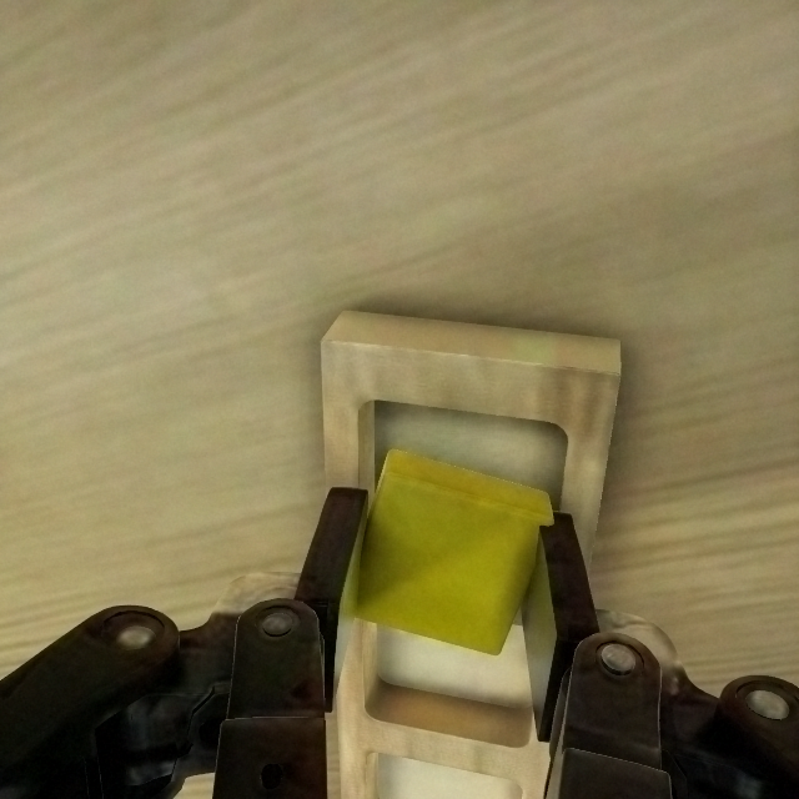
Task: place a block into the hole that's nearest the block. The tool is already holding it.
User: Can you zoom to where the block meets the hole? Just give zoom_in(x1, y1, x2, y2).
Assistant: zoom_in(300, 310, 720, 730)
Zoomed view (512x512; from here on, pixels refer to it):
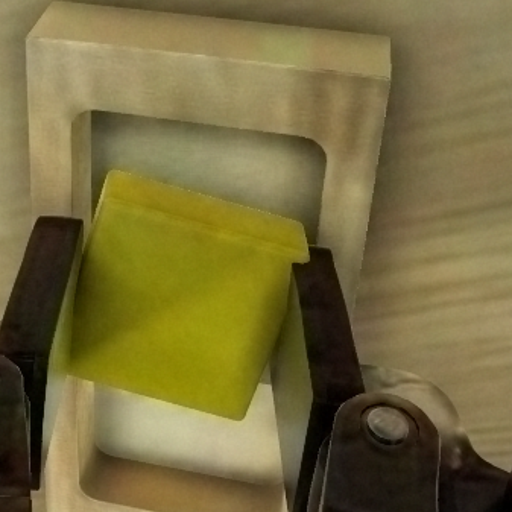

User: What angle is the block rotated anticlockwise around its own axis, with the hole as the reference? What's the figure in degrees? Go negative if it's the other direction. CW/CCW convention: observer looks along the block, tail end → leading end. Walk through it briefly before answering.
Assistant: Across its leading end, its midline runs from [82, 251] to [271, 304]
Matched to the hole, that would run from [79, 272] to [276, 284]
So it's rolled about 14° clockwise
=> -14

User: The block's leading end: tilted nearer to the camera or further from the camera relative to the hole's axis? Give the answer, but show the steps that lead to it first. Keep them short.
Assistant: Leading end at [177, 278]
10 mm back along its center line: [176, 313]
If it were straight, that would be at [165, 319]
The difference has a component of 8.1 px nearer to the camera
At about 4.97 px/mm, that's 8.1 / 4.97 = 1.6 mm
Its tail end leans asin(1.6 / 10) = 9° that way, so its leading end points further from the camera
=> Further

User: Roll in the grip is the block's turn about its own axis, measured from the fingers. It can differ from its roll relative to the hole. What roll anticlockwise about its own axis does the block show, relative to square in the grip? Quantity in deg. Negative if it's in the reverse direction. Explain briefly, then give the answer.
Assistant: Across its leading end, its midline runs from [82, 251] to [271, 304]
Square in the fingers, that would run from [79, 268] to [275, 288]
So it's rolled about 11° clockwise
=> -11

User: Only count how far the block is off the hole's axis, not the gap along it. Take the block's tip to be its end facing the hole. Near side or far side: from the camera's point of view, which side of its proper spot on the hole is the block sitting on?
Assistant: Far side

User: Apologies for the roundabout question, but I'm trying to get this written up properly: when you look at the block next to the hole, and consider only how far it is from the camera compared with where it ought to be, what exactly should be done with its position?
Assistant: Move it closer to the camera

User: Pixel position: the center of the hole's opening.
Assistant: [191, 228]

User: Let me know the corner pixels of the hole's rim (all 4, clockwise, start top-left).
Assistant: [69, 107], [330, 140], [304, 340], [73, 301]

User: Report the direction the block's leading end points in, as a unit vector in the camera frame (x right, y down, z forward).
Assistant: [0.06, -0.38, 0.92]

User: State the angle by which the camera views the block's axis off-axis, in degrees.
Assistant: 32°

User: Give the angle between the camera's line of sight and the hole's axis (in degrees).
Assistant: 37°

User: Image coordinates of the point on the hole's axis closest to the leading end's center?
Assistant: [185, 247]

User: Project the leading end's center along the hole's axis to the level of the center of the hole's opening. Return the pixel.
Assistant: [183, 258]
